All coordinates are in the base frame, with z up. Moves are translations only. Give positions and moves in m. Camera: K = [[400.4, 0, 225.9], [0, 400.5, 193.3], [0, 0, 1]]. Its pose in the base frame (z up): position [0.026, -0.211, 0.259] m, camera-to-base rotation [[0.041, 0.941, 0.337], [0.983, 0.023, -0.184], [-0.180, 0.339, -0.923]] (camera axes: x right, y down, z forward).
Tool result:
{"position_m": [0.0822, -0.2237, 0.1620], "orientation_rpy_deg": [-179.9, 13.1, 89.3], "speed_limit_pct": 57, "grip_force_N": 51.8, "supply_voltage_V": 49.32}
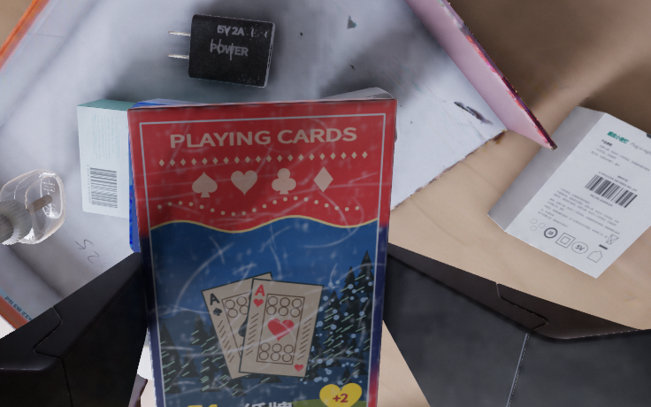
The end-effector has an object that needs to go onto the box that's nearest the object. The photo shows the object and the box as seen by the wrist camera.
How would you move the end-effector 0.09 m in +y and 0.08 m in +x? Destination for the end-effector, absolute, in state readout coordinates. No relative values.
[0.1622, -0.1337, 0.1620]
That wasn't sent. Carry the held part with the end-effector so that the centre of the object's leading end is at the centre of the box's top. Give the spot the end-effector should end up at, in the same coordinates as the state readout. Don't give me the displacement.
[0.0964, -0.2769, 0.0665]
